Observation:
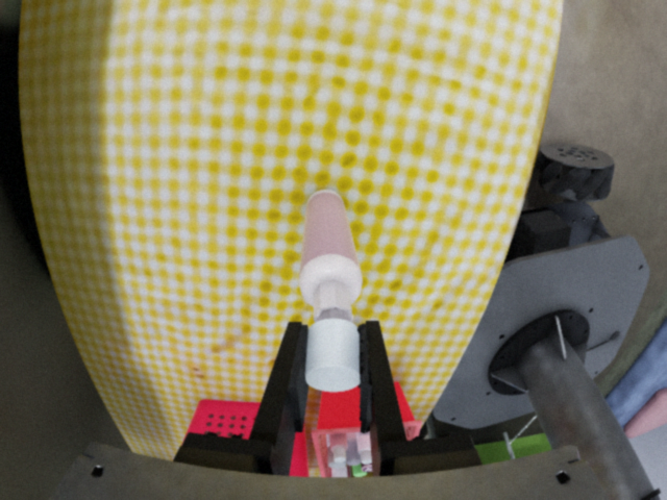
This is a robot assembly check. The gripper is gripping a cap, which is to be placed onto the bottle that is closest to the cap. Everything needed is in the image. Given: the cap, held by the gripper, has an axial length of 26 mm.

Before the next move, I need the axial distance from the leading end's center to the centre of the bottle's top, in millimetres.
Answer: 10.2 mm
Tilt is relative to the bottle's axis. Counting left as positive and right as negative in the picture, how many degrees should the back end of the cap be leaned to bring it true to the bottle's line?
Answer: -4°
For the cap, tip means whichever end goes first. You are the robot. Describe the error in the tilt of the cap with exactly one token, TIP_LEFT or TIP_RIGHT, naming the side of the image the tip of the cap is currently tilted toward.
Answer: TIP_RIGHT
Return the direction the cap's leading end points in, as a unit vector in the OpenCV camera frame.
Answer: [0.01, -0.65, 0.76]
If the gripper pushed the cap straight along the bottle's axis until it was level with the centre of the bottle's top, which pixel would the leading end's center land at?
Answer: [333, 320]
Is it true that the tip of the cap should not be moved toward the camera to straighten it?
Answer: Yes
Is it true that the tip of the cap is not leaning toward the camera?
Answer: No
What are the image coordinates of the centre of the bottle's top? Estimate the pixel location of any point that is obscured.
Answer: [333, 320]
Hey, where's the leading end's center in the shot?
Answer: [333, 333]
